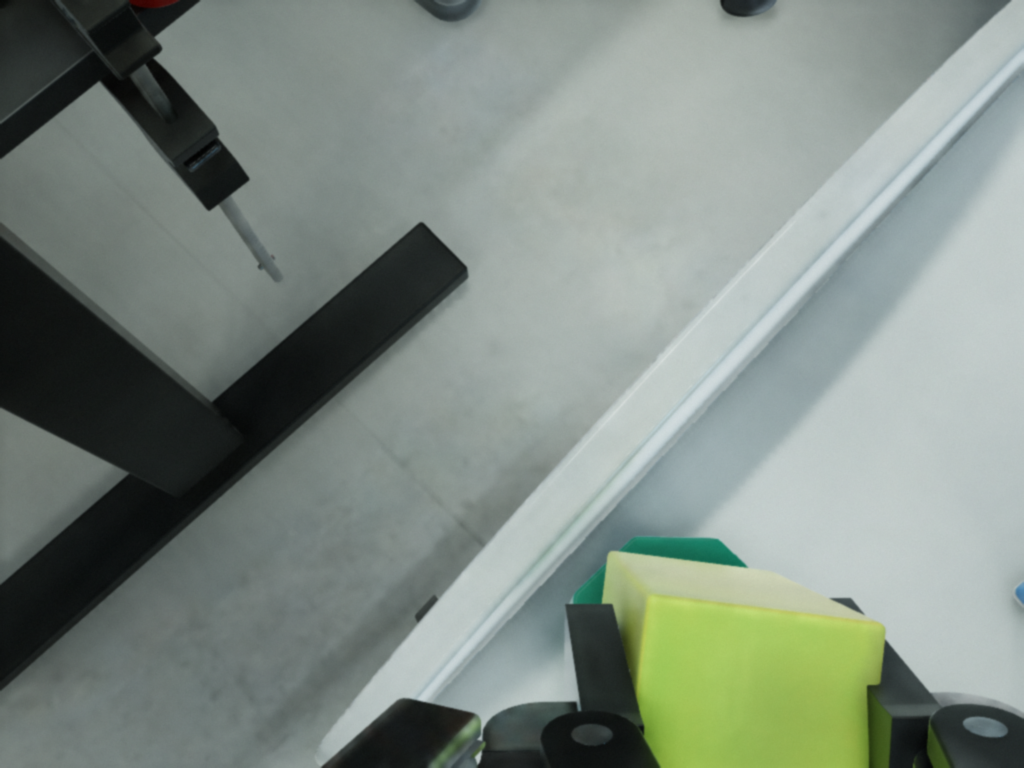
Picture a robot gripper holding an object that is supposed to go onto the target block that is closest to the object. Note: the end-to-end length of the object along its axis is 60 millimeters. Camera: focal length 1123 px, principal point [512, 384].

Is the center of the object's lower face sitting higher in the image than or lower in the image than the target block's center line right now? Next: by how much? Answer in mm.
Lower, 0.3 mm
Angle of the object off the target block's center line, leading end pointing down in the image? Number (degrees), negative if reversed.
-11
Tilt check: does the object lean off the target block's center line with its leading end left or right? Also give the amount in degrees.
Left, 1 degree
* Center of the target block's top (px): [677, 641]
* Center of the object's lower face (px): [681, 642]
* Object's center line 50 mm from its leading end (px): [738, 708]
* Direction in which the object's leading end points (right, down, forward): [0.00, 0.06, 1.00]
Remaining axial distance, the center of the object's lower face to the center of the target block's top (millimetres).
Hard to tell from nearly end-on: about 0 to 22 mm. A side view would settle it.
